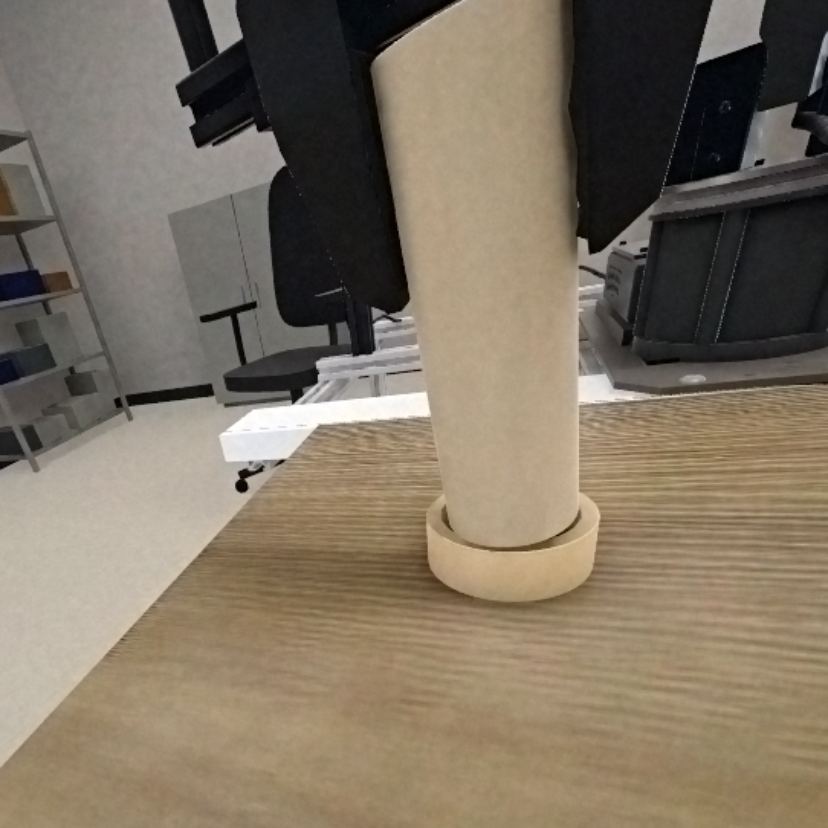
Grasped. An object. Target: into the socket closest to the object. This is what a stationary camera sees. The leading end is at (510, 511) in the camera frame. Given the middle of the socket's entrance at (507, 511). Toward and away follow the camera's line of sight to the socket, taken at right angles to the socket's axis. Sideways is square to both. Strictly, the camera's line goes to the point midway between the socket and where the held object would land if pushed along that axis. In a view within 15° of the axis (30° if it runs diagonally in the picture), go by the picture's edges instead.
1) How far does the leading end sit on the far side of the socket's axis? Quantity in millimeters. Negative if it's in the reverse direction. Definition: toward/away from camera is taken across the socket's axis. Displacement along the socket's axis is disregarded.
-6.0

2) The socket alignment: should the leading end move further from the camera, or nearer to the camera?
Further

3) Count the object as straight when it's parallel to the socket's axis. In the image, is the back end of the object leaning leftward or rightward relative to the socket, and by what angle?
Leftward, 6°

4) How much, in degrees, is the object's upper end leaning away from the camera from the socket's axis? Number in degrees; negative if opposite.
-7

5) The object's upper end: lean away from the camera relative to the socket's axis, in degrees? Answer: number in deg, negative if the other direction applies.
-7
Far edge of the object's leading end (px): (510, 481)
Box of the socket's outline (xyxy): [441, 484, 579, 543]
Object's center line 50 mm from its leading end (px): (490, 299)
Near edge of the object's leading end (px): (509, 548)
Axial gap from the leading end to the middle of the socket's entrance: 2.9 mm
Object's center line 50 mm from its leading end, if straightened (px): (520, 287)
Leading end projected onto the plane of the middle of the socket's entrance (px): (509, 522)
